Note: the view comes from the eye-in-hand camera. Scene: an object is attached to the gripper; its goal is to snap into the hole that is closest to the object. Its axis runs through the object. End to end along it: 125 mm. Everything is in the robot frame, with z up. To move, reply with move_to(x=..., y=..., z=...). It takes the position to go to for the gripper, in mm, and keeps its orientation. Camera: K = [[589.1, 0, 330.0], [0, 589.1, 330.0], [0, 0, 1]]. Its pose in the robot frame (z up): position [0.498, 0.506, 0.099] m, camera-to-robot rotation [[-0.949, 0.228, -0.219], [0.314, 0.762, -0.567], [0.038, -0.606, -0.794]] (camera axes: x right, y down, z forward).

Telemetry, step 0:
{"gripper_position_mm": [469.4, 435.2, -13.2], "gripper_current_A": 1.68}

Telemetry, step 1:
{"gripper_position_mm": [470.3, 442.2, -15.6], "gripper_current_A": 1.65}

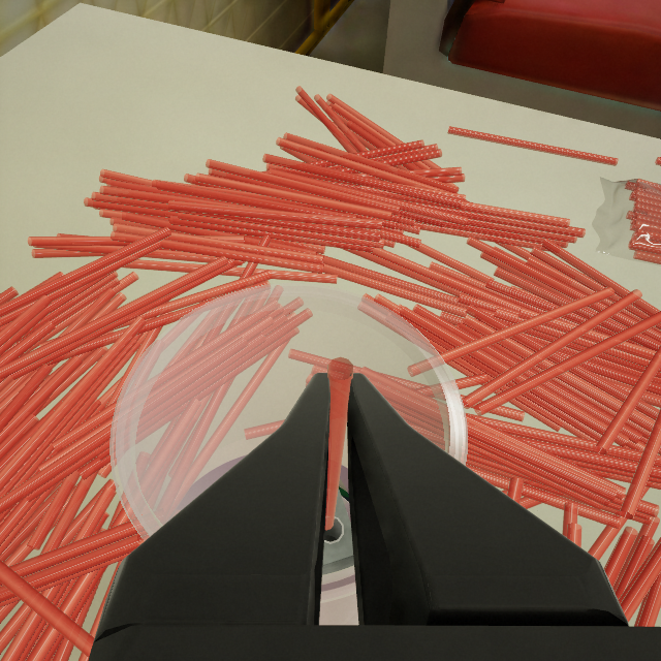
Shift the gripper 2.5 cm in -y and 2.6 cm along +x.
move_to(x=496.3, y=417.2, z=-15.6)
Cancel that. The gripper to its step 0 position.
move_to(x=469.4, y=435.2, z=-13.2)
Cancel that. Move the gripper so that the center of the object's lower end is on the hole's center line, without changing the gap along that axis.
move_to(x=468.6, y=442.6, z=-15.6)
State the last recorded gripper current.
1.65 A
